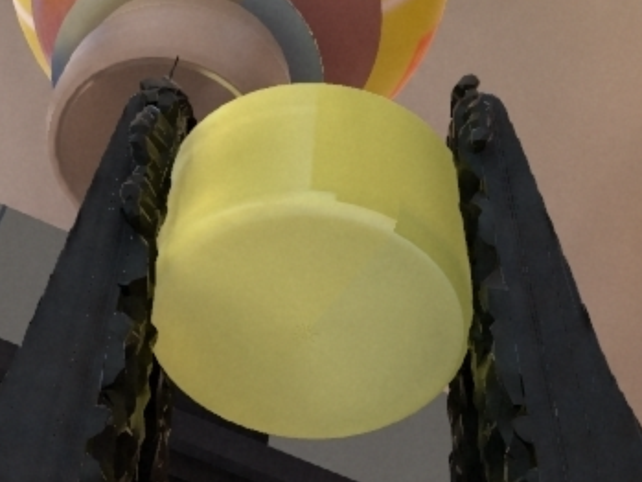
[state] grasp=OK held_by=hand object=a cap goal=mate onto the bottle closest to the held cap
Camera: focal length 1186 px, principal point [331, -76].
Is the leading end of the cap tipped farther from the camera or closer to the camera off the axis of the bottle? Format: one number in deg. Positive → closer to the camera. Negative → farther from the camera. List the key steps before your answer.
Leading end at [316, 204]
10 mm back along its center line: [310, 276]
If it were straight, that would be at [309, 266]
The difference has a component of 9.8 px farther from the camera
At about 8.86 px/mm, that's 9.8 / 8.86 = 1.1 mm
Its tail end leans asin(1.1 / 10) = 6° that way, so its leading end points closer to the camera
Answer: 6

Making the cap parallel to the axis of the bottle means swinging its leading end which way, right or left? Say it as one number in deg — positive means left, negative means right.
-2

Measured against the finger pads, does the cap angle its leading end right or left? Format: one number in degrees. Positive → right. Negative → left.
2

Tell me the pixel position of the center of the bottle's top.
[162, 154]

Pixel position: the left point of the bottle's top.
[47, 130]

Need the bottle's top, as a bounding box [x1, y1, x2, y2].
[47, 51, 278, 251]

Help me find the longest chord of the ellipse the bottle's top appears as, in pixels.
234

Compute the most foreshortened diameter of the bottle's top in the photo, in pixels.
199

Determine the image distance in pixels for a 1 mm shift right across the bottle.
9.3

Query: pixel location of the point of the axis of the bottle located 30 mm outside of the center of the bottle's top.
[97, 347]

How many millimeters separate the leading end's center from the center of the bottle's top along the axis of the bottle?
7.1 mm

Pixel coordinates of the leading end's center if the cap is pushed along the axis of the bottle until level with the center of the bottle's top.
[320, 166]
